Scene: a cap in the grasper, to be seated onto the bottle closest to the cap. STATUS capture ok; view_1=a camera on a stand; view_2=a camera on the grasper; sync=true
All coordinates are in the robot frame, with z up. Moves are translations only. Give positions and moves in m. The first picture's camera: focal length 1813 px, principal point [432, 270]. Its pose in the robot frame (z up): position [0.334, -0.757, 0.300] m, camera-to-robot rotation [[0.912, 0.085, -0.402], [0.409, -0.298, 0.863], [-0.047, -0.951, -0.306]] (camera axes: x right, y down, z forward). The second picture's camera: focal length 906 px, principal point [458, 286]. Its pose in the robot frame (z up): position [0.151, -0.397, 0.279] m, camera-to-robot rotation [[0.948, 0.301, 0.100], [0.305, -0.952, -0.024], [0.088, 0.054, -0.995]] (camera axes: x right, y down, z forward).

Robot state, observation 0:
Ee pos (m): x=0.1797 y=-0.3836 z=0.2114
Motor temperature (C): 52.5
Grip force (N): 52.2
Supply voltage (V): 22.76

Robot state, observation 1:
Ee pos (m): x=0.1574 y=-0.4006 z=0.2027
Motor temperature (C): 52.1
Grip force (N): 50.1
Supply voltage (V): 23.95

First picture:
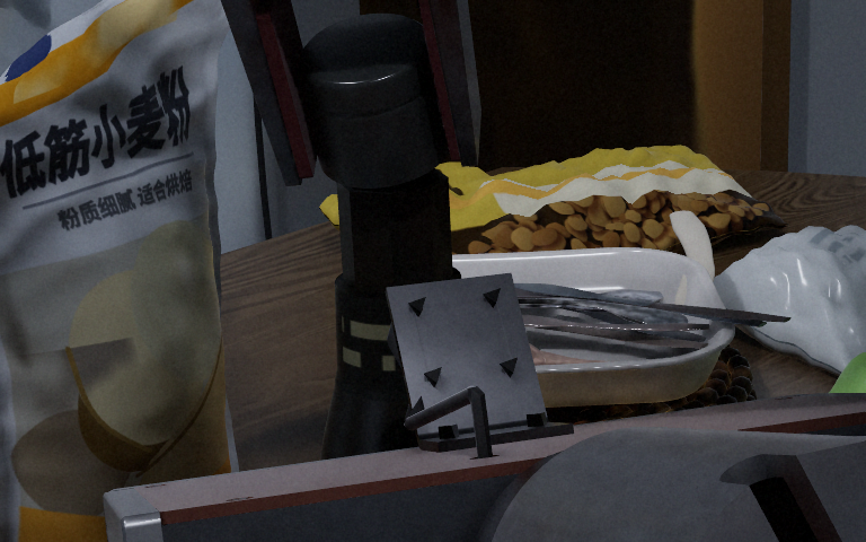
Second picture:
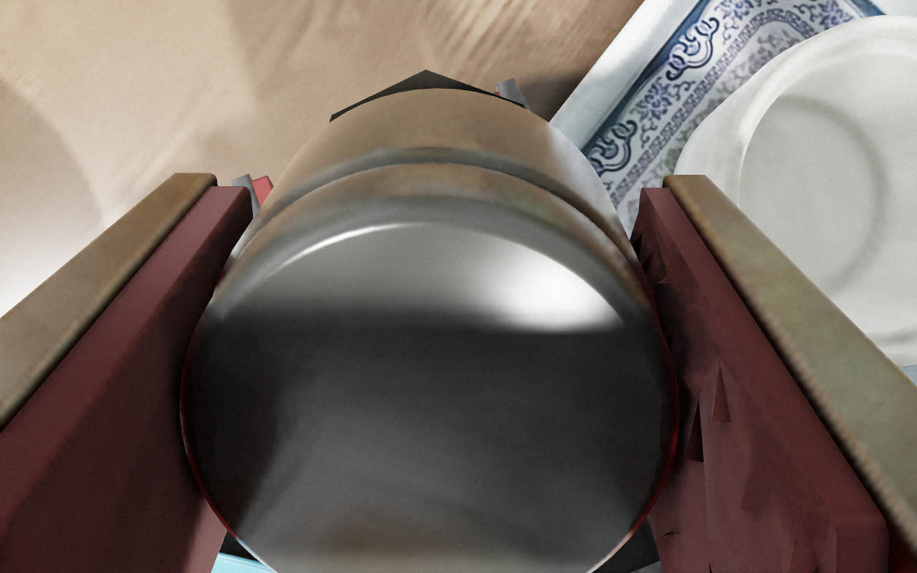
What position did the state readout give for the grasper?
x=0.1574 y=-0.4006 z=0.2027
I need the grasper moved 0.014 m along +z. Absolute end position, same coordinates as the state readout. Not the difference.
x=0.1574 y=-0.4006 z=0.2167
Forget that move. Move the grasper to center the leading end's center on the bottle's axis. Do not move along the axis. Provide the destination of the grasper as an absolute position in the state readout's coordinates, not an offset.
x=0.1557 y=-0.3950 z=0.2027
